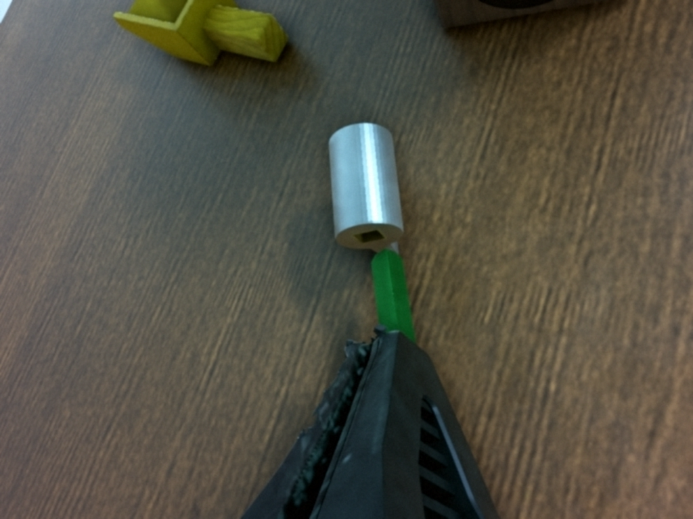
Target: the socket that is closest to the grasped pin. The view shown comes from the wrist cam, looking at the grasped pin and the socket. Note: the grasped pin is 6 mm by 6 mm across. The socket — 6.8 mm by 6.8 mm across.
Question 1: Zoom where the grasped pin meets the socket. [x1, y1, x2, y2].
[280, 180, 460, 360]
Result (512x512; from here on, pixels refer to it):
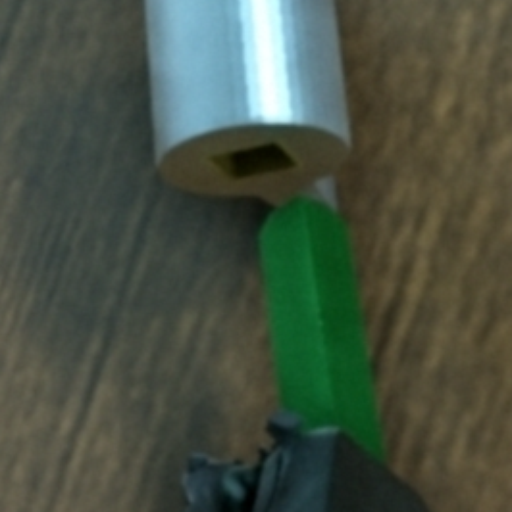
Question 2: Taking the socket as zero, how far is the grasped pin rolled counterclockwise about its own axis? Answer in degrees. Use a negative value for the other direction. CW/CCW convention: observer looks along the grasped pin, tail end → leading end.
+28
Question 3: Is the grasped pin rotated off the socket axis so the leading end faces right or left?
left
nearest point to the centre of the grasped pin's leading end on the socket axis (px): [258, 211]
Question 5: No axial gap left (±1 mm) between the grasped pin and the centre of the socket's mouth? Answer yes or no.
no
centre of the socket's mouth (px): [253, 161]
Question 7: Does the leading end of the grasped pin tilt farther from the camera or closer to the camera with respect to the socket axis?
farther
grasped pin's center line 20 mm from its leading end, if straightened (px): [321, 420]
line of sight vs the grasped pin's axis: 60°
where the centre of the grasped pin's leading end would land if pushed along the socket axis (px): [294, 156]
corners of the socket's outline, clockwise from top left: [206, 157], [275, 141], [299, 165], [232, 180]
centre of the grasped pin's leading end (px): [299, 206]
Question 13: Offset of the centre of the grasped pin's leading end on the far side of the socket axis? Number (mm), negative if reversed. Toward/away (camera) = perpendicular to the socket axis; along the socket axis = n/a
-0.2
